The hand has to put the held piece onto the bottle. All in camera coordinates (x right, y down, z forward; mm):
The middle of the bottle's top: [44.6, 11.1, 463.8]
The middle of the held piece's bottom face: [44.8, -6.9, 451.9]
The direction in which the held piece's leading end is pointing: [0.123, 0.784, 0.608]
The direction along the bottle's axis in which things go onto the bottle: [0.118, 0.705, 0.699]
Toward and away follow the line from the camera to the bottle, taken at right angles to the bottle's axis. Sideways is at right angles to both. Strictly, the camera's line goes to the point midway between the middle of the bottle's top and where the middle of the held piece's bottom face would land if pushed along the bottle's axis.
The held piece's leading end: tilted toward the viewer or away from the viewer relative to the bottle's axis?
Toward
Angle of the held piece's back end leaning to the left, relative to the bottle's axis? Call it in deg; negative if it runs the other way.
0.5
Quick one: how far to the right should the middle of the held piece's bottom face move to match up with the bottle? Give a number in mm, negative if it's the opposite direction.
-2.6
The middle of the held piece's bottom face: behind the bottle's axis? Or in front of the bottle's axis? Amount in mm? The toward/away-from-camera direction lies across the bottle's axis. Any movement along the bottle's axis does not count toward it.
Behind, 4.3 mm
